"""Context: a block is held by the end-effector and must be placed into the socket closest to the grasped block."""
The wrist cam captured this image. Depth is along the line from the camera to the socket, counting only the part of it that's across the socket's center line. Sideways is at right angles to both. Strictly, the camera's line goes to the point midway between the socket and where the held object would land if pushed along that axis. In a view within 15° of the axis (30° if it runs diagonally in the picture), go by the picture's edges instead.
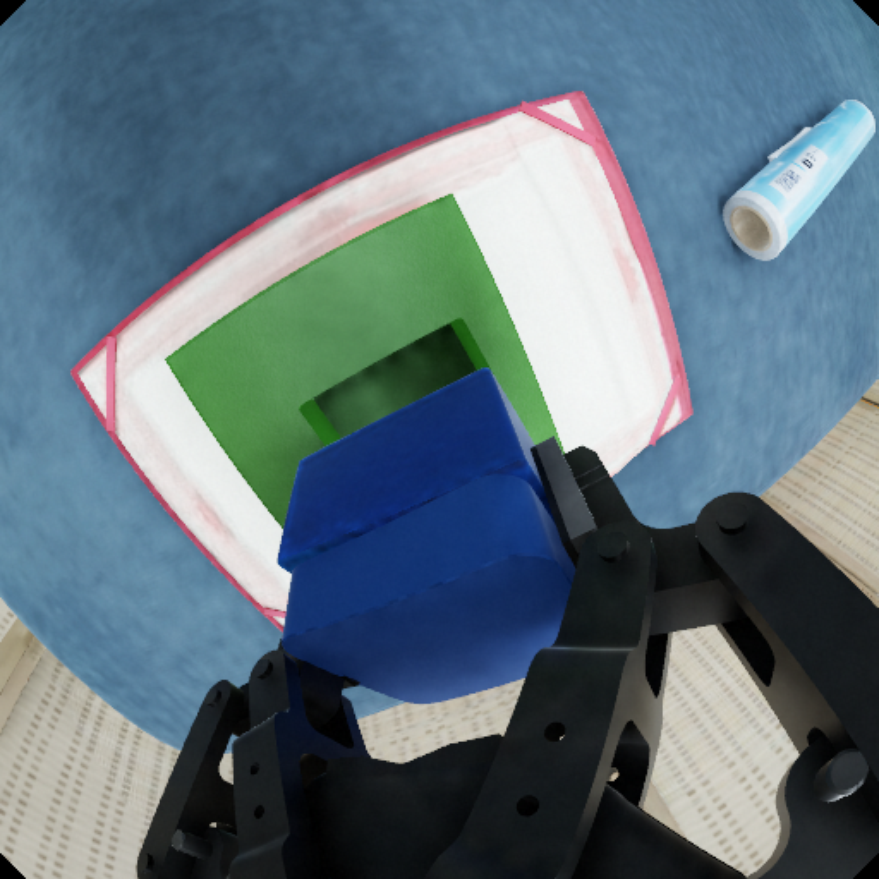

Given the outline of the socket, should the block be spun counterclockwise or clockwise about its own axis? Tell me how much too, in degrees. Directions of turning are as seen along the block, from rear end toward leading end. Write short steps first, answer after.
Across its leading end, its midline runs from [353, 514] to [534, 434]
Matched to the socket, that would run from [349, 511] to [536, 439]
So it's rolled about 3° counterclockwise
So: Clockwise, 3°
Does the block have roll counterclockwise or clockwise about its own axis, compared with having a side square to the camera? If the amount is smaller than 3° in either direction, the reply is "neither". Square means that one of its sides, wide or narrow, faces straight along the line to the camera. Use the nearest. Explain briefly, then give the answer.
Across its leading end, its midline runs from [353, 514] to [534, 434]
Square to the camera, that would run from [337, 490] to [539, 463]
So it's rolled about 22° counterclockwise
So: Counterclockwise
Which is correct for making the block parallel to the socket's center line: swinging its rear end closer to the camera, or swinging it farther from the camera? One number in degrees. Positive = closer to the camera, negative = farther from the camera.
13
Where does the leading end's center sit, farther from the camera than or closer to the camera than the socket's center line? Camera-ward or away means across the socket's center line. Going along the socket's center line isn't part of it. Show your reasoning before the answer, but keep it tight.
Leading end at [438, 477], socket at [423, 430]
Gap along the axis ≈ 29.5 mm
Pushed straight in, it lands at [422, 443]
Its miss has a component of 11.9 px farther from the camera
Scale that way ≈ 2.48 px/mm
Offset = 11.9 / 2.48 = 4.8 mm
So: Farther
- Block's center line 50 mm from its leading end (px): [457, 623]
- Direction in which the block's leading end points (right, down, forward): [-0.09, -0.61, 0.79]
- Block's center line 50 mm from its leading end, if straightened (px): [487, 579]
